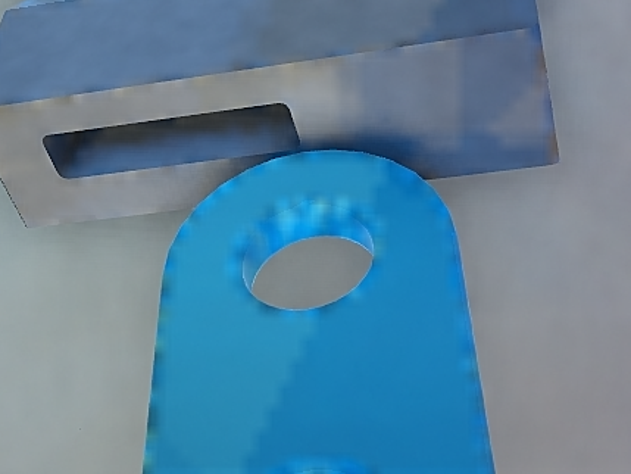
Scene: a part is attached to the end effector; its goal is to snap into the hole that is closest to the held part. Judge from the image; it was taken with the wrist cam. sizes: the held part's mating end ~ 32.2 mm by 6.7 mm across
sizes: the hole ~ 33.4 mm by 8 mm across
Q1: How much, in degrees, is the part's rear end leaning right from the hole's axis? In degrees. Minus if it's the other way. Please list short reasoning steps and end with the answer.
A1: Leading end at (308, 167)
30 mm back along its center line: (313, 362)
If it were straight, that would be at (289, 361)
The difference has a component of 23.9 px right
At about 9.33 px/mm, that's 23.9 / 9.33 = 2.6 mm
Its rear end leans asin(2.6 / 30) = 5° that way, so its leading end points left
=> 5
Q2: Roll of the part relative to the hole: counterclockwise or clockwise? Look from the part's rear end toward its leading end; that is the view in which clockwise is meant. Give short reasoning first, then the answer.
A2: Across its leading end, its midline runs from (255, 175) to (362, 158)
Matched to the hole, that would run from (256, 176) to (361, 157)
So it's rolled about 2° clockwise
=> clockwise
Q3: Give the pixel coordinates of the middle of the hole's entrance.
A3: (169, 142)
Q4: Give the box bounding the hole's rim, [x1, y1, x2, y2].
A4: [39, 101, 302, 180]
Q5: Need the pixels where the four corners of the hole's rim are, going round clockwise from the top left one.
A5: (39, 136), (287, 101), (302, 148), (61, 180)
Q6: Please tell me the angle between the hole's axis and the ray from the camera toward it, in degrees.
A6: 44
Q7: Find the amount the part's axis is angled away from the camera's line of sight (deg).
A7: 44
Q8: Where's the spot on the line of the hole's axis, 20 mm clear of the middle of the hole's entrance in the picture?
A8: (141, 259)
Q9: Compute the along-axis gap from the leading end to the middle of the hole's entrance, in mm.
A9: 2.0
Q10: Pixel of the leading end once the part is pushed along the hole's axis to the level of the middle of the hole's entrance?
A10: (309, 156)
